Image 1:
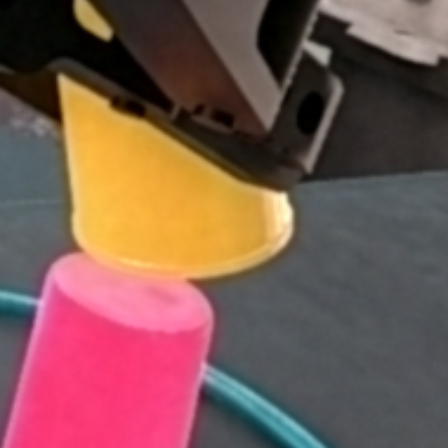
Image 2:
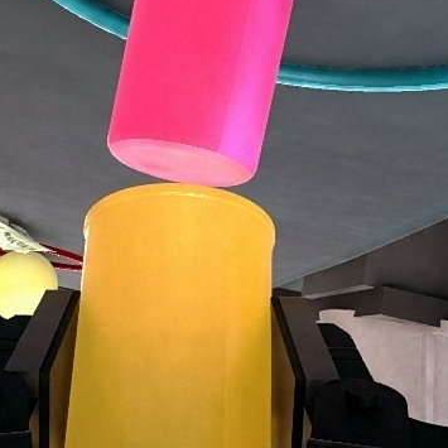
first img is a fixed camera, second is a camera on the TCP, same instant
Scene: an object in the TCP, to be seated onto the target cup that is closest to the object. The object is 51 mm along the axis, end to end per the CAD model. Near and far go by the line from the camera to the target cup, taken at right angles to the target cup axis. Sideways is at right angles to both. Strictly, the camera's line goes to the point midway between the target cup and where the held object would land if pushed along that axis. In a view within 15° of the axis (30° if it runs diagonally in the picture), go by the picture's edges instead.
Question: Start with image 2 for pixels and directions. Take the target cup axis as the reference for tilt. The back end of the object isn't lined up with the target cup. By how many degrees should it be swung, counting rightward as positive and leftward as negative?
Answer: -7°
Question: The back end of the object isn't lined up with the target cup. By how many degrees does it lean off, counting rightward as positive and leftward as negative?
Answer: +7°
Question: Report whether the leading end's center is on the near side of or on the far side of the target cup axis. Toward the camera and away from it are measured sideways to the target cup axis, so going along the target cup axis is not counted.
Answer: far side
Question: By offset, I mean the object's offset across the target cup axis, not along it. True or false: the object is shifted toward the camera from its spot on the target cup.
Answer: False
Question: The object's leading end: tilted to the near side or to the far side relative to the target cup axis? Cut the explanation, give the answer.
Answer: far side
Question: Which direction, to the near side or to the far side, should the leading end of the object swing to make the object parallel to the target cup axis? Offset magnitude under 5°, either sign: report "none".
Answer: near side
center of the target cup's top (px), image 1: (131, 285)
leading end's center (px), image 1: (179, 223)
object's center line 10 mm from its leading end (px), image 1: (173, 173)
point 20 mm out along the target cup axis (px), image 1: (156, 182)
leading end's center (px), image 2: (179, 231)
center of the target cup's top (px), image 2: (179, 167)
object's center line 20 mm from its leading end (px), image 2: (174, 328)
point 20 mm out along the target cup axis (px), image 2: (157, 273)
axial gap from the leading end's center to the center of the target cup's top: 10 mm
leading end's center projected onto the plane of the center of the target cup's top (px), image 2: (189, 183)
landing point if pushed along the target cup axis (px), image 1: (167, 271)
